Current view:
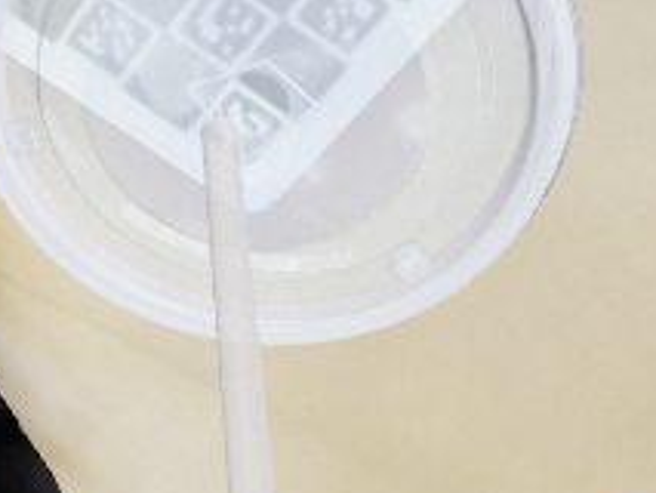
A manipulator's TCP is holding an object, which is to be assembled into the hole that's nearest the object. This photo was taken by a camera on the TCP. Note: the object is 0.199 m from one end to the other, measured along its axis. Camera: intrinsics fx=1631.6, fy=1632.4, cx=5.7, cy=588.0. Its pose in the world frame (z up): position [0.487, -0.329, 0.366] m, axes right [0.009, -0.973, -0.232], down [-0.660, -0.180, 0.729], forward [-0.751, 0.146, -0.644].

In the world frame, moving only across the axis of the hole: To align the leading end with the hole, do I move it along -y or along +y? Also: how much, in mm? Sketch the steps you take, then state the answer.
Move right ≈ 3.3 mm, along [-0.11, -0.99, 0.00]
Move to the far side ≈ -1.1 mm, along [-0.99, 0.11, 0.00]
y: 3.3 × -0.99 + -1.1 × 0.11 = -3.4 mm
So: 3.4 mm -y
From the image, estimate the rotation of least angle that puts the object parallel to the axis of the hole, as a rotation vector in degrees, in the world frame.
[-11, 0, 0]
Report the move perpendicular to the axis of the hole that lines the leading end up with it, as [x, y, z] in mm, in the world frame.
[0.7, -3.4, 0.0]
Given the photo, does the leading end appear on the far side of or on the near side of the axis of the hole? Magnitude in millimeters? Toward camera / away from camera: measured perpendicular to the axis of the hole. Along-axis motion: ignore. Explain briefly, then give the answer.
Leading end at x=219, y=132, hole at x=246, y=109
Gap along the axis ≈ 6.4 mm
Pushed straight in, it lands at x=224, y=110
Its miss has a component of 5.9 px to the far side
Scale that way ≈ 5.41 px/mm
Offset = 5.9 / 5.41 = 1.1 mm
So: 1.1 mm to the far side
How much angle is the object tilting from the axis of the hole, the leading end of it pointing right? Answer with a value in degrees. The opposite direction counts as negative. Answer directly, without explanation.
-11
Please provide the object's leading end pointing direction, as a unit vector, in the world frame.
[0.00, 0.20, -0.98]
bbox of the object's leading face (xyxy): [200, 116, 237, 148]
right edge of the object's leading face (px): x=237, y=134
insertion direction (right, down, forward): [0.23, -0.73, 0.64]
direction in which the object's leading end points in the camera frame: [0.04, -0.75, 0.66]
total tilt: 11°
